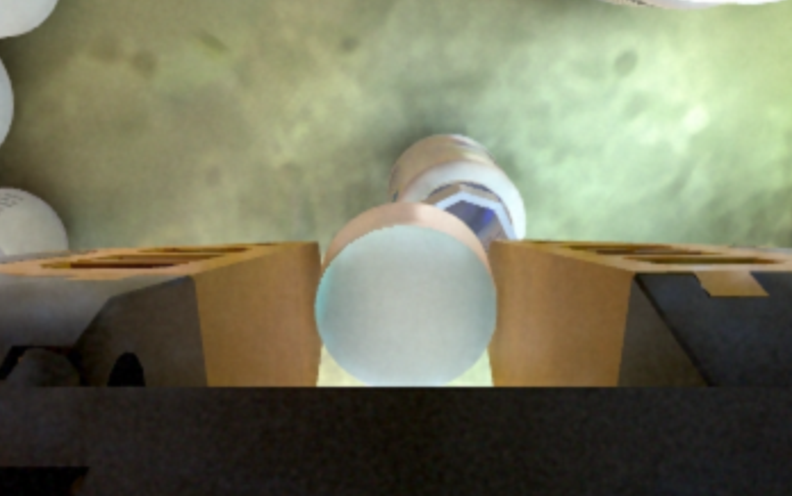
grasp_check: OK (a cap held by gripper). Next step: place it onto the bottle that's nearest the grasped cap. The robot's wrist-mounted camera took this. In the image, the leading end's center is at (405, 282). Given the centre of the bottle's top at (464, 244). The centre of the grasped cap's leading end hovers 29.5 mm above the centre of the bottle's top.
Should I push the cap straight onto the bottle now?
Not yet. Swing the cap's tail end 2 degrees to the right, pivoting on its leading end. Shift the cap 10.4 mm to the right and 6.1 mm away from the viewer. Then push it straight on.
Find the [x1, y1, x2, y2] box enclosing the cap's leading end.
[320, 200, 490, 358]
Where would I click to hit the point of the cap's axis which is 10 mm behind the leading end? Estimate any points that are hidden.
(405, 310)
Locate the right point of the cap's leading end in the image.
(489, 263)
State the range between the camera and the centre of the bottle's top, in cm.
15.0 cm
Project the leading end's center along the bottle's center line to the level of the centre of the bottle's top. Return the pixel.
(398, 226)
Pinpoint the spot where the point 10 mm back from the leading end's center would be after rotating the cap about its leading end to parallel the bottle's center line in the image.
(408, 308)
